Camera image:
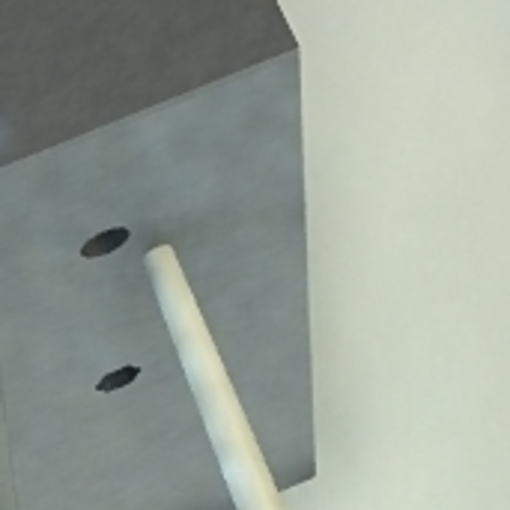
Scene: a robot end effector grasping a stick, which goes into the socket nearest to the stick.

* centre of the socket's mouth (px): (105,242)
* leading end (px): (155,249)
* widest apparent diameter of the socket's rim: 55 px
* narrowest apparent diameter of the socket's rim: 22 px
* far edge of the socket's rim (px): (109,252)
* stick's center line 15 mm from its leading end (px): (207,377)
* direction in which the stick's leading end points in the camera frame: [-0.36, -0.89, 0.27]
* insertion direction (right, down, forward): [-0.39, -0.83, 0.39]
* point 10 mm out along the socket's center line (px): (142,321)
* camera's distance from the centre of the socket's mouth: 80.6 cm
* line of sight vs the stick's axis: 74°
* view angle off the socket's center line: 66°
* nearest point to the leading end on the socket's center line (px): (110,253)
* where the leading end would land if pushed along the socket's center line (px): (150,239)
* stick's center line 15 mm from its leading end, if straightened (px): (212,368)
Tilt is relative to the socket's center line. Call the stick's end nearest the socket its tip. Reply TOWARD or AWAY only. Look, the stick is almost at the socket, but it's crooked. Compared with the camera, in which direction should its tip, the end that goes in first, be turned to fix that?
AWAY
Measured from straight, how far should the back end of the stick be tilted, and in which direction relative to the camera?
7°, toward the camera
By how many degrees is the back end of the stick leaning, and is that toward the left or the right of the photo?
3°, toward the left.
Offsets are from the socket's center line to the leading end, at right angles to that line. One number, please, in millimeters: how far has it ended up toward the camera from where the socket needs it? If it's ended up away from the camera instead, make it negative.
-4.3 mm
